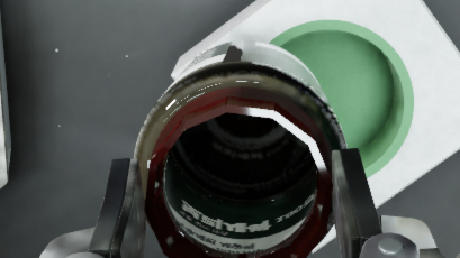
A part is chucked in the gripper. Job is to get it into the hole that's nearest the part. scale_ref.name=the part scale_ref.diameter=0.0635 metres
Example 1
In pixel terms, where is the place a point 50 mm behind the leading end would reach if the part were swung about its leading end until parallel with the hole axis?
(246, 156)

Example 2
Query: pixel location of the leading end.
(247, 117)

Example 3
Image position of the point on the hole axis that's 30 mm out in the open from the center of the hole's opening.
(334, 124)

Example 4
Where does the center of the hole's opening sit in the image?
(327, 105)

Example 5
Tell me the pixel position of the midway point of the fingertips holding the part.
(239, 181)

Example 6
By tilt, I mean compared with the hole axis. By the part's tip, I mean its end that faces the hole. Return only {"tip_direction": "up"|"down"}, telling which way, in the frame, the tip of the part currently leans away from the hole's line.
{"tip_direction": "down"}

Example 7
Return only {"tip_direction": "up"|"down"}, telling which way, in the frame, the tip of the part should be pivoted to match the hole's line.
{"tip_direction": "up"}

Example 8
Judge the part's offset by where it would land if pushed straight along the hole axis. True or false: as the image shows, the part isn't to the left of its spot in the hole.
False

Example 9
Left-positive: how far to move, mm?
-33.6 mm

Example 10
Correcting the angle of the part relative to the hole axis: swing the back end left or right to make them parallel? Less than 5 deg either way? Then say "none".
none

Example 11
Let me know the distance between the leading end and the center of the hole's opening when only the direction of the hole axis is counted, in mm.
15.7 mm

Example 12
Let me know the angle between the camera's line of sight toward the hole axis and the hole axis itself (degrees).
15.2 deg

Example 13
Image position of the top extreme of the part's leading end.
(246, 43)

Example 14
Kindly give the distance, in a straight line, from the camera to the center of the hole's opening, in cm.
33.0 cm

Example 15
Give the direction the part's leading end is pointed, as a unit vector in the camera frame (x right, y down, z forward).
[-0.03, -0.10, 0.99]

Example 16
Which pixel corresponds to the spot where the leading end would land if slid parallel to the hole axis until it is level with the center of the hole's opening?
(247, 108)

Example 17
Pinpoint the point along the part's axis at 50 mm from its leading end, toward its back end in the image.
(244, 144)

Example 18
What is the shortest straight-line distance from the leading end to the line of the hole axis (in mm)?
33.6 mm
